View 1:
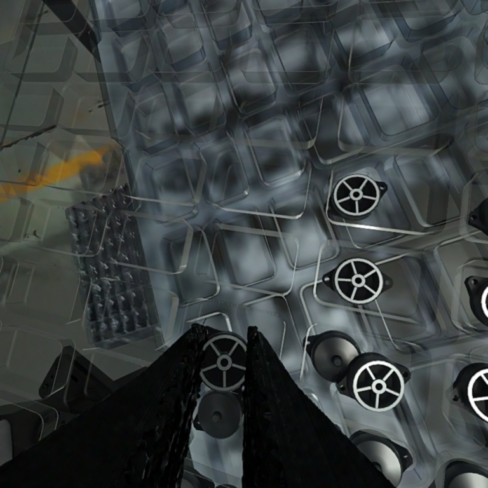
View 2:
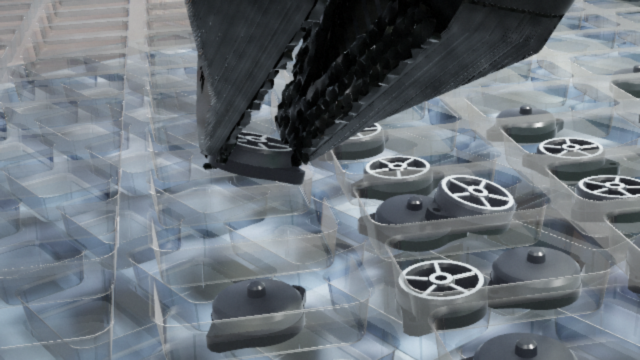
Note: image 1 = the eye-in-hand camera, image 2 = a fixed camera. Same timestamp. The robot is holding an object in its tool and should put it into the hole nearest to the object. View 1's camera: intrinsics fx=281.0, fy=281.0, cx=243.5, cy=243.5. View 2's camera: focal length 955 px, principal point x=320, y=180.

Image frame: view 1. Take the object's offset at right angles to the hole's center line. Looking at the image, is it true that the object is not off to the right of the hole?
No
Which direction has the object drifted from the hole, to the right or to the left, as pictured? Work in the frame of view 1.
It has drifted to the right.
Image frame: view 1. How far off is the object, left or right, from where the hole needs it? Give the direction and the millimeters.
1.6 mm right
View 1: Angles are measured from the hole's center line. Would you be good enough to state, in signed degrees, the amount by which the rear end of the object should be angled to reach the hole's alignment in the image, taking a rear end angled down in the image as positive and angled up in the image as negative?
+3°
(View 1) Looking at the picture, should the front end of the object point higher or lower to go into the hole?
higher
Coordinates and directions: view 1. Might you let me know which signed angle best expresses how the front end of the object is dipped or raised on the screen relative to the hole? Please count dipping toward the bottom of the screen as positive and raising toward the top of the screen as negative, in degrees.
+3°
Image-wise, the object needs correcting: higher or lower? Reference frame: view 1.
Higher
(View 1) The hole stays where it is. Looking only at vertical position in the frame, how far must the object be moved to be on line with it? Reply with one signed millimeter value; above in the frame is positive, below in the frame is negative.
+4.8 mm
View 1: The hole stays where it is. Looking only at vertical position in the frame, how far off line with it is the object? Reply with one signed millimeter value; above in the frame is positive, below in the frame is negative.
-4.8 mm
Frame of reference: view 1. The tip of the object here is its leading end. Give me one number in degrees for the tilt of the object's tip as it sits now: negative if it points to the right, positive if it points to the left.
+16°
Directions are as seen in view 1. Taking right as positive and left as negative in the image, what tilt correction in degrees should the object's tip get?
16°
